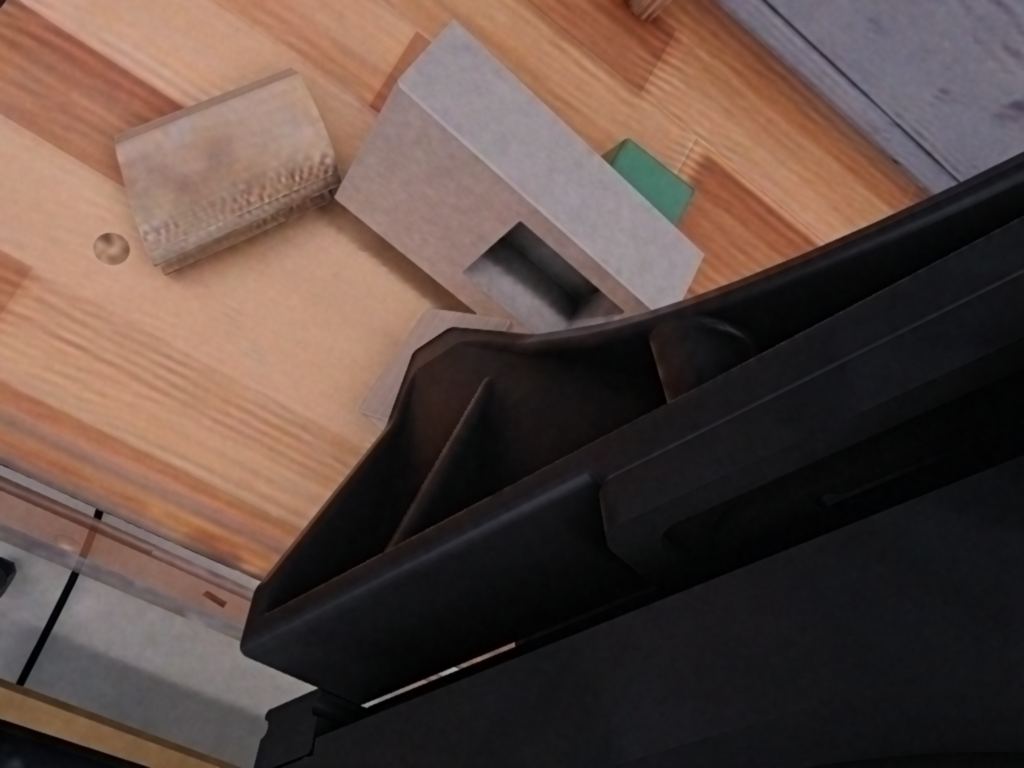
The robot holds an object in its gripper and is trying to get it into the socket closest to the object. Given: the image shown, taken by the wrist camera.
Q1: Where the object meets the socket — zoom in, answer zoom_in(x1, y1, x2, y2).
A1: zoom_in(400, 110, 720, 430)
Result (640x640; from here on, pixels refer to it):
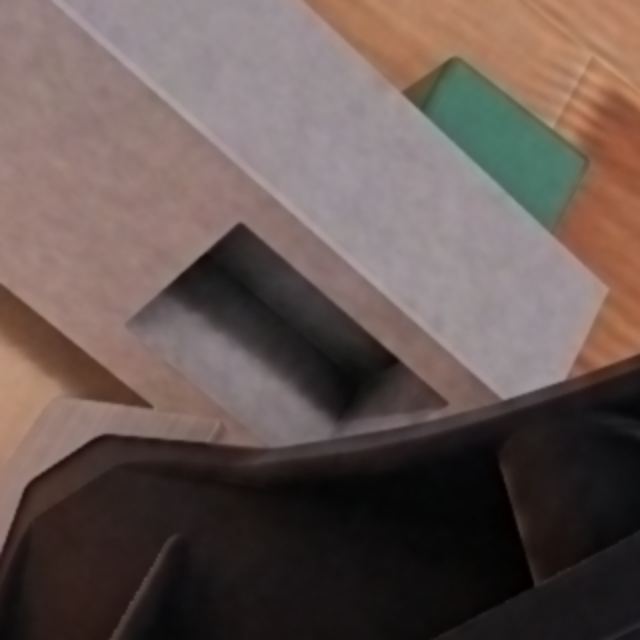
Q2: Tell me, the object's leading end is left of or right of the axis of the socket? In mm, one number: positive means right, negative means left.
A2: 0.4
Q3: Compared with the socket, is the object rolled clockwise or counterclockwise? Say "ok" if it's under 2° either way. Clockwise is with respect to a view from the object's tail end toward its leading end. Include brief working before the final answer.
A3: Across its leading end, its midline runs from x=132, y=404 to x=272, y=554
Matched to the socket, that would run from x=104, y=407 to x=303, y=556
So it's rolled about 25° clockwise
Answer: Clockwise
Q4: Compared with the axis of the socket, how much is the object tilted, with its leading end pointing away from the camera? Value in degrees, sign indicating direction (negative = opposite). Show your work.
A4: If it were straight, the object would be seen about 62° from end-on
It's seen about 71° from end-on
Its tail end leans 71 - 62 = 9° away from the camera, so its leading end points toward the camera
Answer: -9
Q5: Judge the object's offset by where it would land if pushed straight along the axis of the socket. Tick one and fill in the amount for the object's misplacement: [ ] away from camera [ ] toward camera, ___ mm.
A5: Toward camera, 2.0 mm
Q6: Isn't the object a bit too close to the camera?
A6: Yes
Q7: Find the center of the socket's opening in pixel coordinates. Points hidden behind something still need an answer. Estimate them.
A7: x=277, y=362
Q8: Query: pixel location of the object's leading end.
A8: x=206, y=483
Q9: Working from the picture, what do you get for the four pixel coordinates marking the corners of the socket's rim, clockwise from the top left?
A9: x=122, y=325, x=240, y=220, x=450, y=404, x=307, y=476
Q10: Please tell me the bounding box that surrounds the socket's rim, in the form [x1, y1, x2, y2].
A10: [122, 220, 450, 476]
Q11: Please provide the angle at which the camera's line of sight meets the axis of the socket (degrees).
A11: 56°
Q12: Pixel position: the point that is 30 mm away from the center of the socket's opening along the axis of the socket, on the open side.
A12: x=162, y=549
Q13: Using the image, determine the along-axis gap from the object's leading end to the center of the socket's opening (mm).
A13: 20.8 mm
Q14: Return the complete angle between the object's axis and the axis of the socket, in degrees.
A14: 9°
